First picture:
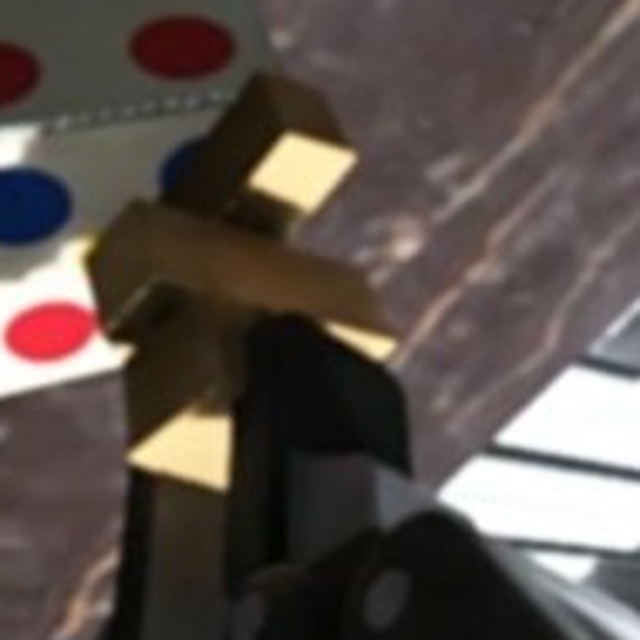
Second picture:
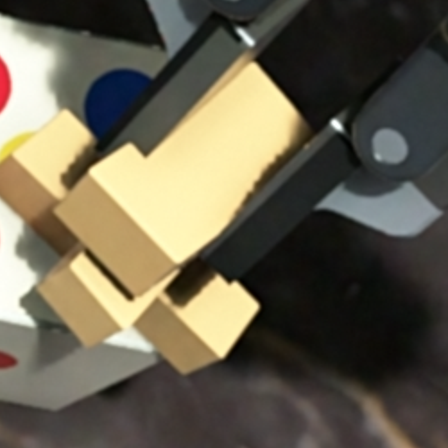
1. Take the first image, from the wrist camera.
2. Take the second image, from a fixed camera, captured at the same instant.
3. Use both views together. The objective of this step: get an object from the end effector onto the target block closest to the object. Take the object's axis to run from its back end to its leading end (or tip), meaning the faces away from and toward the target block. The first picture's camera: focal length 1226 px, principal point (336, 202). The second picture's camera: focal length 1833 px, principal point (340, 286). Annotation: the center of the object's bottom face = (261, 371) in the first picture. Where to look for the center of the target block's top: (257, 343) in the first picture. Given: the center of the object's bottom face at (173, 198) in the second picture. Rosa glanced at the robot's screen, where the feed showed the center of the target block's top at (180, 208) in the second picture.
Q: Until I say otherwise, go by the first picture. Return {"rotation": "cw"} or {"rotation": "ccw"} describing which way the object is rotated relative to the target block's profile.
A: {"rotation": "cw"}
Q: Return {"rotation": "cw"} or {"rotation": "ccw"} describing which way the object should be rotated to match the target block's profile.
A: {"rotation": "ccw"}
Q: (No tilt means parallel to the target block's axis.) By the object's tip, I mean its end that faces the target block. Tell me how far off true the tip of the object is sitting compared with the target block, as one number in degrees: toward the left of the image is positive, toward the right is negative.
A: -7°
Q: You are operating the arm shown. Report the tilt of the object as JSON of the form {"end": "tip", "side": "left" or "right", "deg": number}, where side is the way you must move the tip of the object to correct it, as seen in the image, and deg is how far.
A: {"end": "tip", "side": "left", "deg": 7}
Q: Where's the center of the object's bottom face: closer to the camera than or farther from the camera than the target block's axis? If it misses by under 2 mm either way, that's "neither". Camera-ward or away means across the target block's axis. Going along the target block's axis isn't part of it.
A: Farther
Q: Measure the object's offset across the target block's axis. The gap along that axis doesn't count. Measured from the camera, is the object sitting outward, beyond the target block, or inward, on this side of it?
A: Outward
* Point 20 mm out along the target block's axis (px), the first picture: (300, 467)
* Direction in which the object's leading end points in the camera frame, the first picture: [-0.18, -0.71, 0.68]
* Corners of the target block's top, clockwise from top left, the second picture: (229, 95), (285, 154), (127, 330), (66, 267)
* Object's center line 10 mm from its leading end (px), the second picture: (201, 172)
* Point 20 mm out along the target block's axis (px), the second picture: (239, 171)
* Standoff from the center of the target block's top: 2.8 mm
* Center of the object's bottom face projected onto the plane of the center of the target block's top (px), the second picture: (165, 203)
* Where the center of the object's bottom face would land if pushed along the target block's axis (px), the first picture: (255, 355)
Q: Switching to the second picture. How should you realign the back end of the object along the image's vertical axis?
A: Tilt it down
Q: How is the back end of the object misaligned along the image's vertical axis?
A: Tilted up
